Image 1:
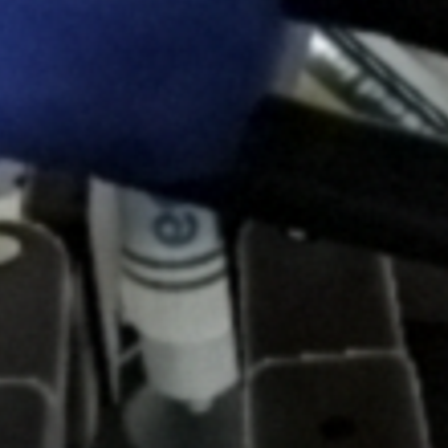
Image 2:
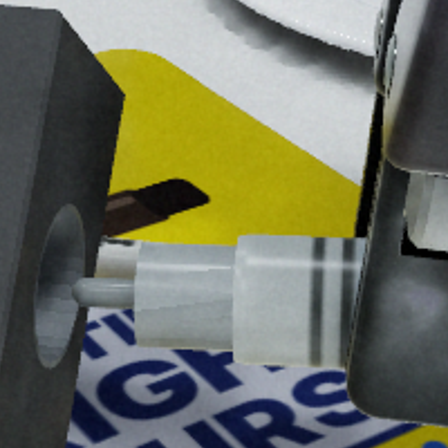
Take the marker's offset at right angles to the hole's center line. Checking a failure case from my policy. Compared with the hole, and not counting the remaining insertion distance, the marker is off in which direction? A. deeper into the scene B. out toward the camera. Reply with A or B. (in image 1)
A
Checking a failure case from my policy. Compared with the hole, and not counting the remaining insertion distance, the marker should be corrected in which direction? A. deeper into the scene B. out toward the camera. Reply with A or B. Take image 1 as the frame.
B
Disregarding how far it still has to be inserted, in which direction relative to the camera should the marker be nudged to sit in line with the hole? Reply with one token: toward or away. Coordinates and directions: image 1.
toward
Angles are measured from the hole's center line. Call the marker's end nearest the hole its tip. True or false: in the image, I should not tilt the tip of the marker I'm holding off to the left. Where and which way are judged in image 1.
False
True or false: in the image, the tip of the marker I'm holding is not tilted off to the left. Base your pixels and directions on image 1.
True
